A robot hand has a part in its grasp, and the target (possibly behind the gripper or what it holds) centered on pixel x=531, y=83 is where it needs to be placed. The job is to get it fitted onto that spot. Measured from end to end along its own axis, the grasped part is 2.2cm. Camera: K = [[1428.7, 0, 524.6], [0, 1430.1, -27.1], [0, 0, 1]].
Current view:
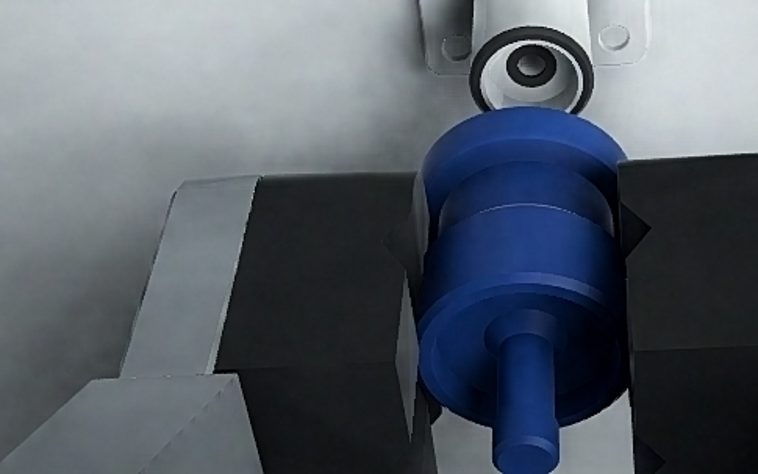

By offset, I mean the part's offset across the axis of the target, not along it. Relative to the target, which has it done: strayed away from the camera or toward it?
away
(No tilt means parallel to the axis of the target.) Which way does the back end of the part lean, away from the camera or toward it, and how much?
Away from the camera, 5 degrees.
